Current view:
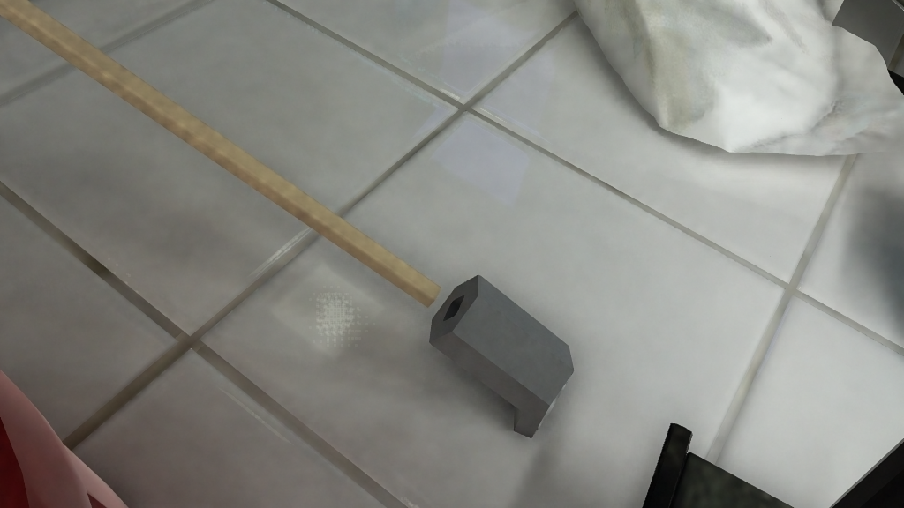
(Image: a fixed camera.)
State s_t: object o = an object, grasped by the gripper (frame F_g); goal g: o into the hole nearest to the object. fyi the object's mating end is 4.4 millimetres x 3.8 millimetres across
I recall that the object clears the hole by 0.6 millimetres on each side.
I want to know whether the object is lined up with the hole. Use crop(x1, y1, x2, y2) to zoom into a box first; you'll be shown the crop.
crop(310, 170, 520, 380)
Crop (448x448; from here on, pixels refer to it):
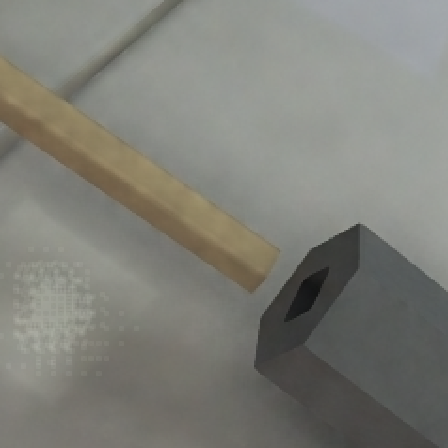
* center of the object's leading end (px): [266, 271]
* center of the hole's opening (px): [307, 294]
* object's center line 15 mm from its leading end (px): [142, 186]
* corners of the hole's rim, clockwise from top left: [303, 279], [332, 263], [310, 310], [281, 324]
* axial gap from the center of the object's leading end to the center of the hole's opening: 2 mm
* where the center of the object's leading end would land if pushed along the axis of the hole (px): [279, 282]
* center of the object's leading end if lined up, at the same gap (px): [292, 283]
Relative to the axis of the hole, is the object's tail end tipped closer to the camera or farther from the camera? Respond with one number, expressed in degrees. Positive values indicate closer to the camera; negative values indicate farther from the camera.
-9
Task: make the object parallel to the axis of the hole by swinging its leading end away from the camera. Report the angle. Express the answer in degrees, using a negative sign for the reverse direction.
9
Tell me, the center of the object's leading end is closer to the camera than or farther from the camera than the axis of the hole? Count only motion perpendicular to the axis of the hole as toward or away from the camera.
farther
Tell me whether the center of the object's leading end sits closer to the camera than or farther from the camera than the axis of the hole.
farther
